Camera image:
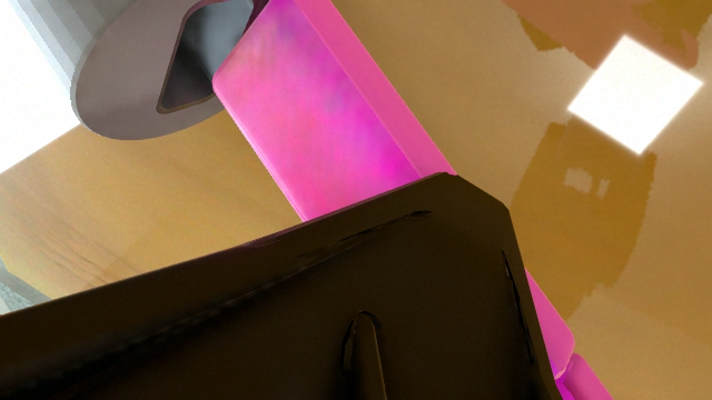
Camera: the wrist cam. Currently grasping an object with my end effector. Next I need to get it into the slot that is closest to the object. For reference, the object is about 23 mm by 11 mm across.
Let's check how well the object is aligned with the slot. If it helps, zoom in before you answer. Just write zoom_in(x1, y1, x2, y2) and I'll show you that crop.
zoom_in(80, 0, 420, 340)
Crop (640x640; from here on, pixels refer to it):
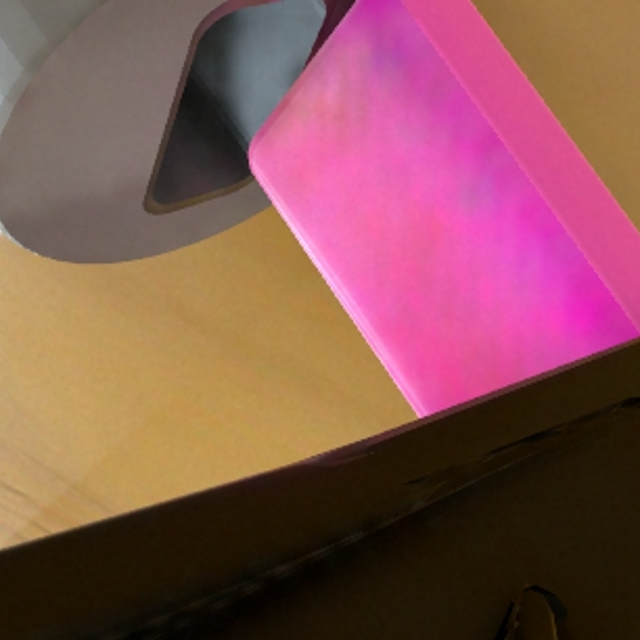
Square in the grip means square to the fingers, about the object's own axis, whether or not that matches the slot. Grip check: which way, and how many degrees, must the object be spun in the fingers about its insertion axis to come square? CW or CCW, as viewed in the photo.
CCW 7°
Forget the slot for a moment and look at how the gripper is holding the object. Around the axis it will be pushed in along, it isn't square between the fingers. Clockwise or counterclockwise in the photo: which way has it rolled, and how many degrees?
clockwise, 7 degrees
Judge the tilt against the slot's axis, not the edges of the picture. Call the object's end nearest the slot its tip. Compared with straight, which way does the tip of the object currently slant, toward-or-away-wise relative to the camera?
Toward the camera
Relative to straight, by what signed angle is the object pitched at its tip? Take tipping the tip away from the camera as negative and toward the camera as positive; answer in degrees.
+2°
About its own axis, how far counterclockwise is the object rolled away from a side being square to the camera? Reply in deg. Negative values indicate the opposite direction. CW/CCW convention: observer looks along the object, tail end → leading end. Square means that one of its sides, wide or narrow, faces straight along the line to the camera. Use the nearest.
33
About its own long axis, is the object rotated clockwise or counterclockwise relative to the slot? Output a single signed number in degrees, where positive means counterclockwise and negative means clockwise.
-15
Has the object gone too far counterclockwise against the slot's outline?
No
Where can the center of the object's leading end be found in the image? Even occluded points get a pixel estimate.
[337, 61]
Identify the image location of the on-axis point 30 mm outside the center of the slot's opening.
[443, 395]
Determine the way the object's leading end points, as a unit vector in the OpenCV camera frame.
[-0.57, -0.81, 0.11]
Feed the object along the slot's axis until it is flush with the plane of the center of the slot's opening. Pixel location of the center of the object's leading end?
[324, 43]
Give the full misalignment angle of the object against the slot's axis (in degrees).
3 degrees
